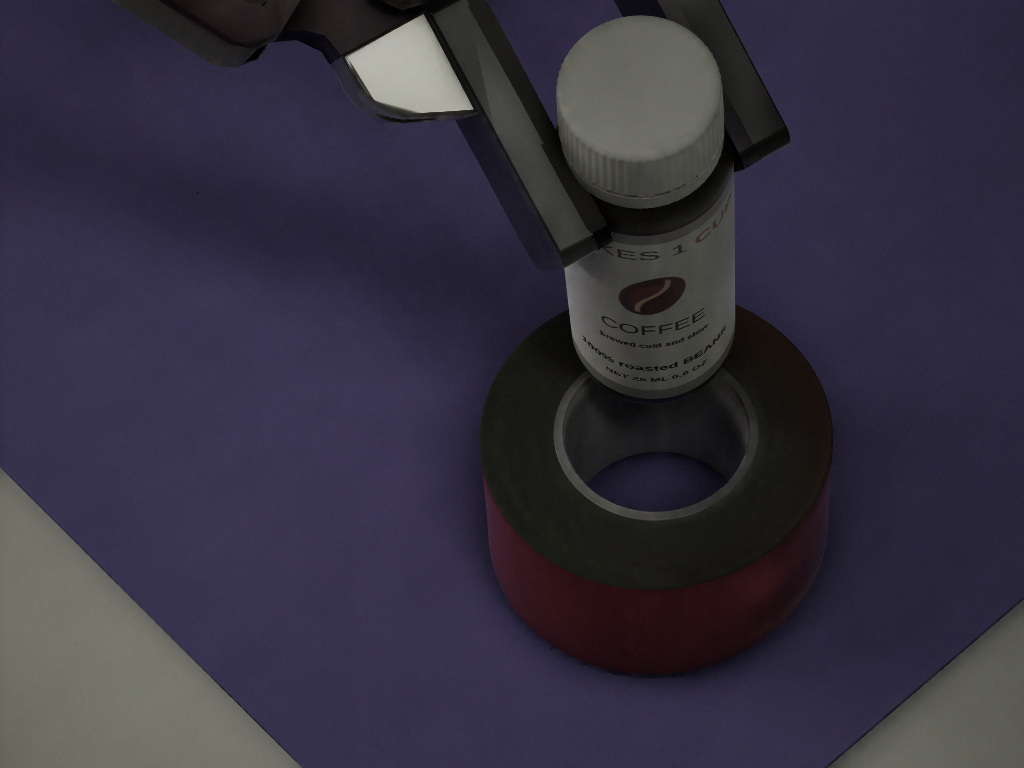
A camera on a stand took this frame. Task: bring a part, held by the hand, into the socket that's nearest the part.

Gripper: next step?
Swing the part's top 11° away from the viewer, pivoting on its lower end. Move the part 14 mm toward the viewer. Then push it straight in.

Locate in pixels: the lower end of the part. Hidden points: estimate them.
x=653, y=333

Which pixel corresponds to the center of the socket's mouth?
x=656, y=431

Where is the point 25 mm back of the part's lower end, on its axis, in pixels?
x=649, y=262

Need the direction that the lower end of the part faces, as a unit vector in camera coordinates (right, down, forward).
[0.06, 0.39, 0.92]

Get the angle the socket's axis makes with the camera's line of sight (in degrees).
33

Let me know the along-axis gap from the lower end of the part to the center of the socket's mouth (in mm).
4

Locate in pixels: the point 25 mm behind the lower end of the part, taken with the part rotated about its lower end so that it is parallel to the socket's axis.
x=651, y=232

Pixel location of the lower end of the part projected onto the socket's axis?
x=655, y=415

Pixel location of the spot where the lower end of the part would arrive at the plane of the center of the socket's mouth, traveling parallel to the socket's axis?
x=654, y=349

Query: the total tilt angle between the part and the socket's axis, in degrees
11
